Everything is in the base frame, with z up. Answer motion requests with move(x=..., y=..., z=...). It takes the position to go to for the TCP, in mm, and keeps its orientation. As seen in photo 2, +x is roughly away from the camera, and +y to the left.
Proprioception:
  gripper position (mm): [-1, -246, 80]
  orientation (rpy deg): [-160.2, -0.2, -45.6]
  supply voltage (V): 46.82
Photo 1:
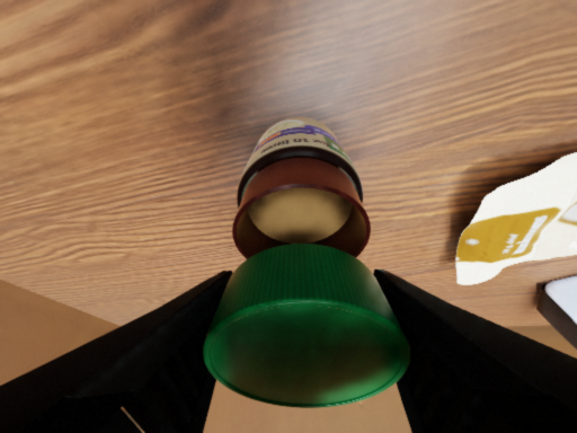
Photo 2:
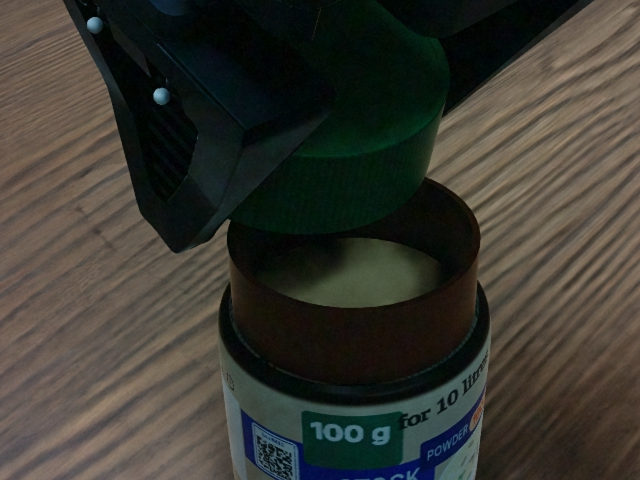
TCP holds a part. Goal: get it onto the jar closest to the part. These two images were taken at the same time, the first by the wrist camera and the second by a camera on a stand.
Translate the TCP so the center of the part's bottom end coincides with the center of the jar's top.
move(x=-17, y=-262, z=62)
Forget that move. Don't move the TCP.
move(x=-1, y=-246, z=80)
